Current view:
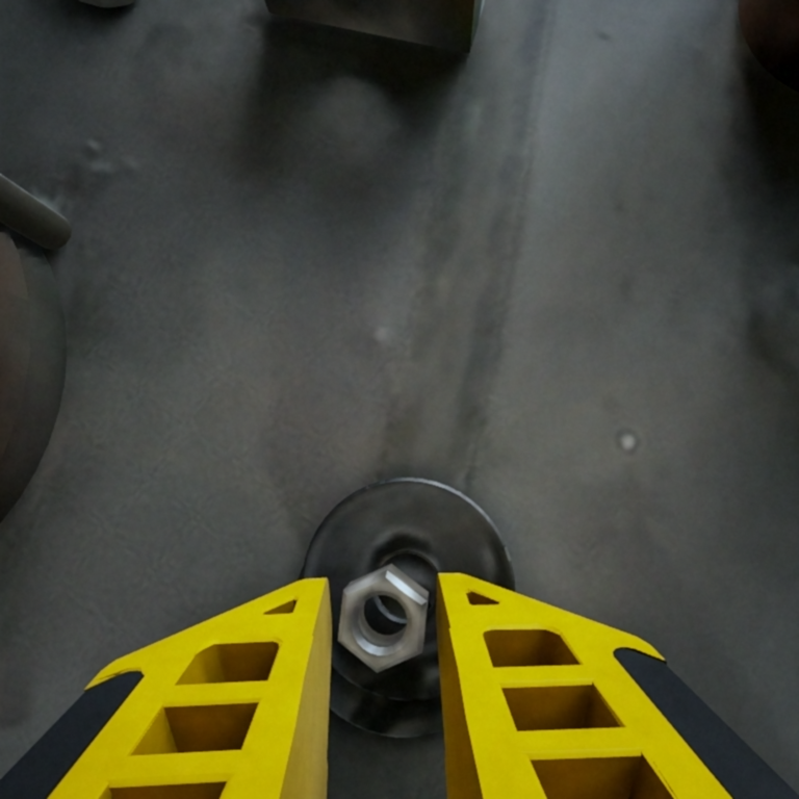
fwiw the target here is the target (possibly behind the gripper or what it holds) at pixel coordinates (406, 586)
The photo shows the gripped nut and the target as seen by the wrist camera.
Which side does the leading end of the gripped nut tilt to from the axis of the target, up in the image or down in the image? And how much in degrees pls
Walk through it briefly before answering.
Leading end at (386, 610)
10 mm back along its center line: (379, 626)
If it were straight, that would be at (381, 626)
The difference has a component of 0.1 px down in the image
At about 6.09 px/mm, that's 0.1 / 6.09 = 0.0 mm
Its tail end leans asin(0.0 / 10) = 0° that way
Final answer: 0°
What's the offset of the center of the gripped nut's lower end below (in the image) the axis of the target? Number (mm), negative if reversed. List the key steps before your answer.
Leading end at (386, 610), target at (406, 586)
Gap along the axis ≈ 5.2 mm
Pushed straight on, it lands at (389, 603)
Its miss has a component of 17.0 px down in the image
Scale that way ≈ 5.15 px/mm
Offset = 17.0 / 5.15 = 3.3 mm
Final answer: 3.3
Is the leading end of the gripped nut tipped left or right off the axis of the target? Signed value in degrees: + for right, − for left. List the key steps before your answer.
Leading end at (386, 610)
10 mm back along its center line: (379, 626)
If it were straight, that would be at (381, 626)
The difference has a component of 1.8 px left
At about 5.77 px/mm, that's 1.8 / 5.77 = 0.3 mm
Its tail end leans asin(0.3 / 10) = 2° that way, so its leading end points right
Final answer: 2
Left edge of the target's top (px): (300, 585)
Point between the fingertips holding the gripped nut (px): (383, 592)
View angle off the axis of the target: 13°
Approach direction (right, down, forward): [0.07, 0.13, 0.99]
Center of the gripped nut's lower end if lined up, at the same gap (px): (405, 593)
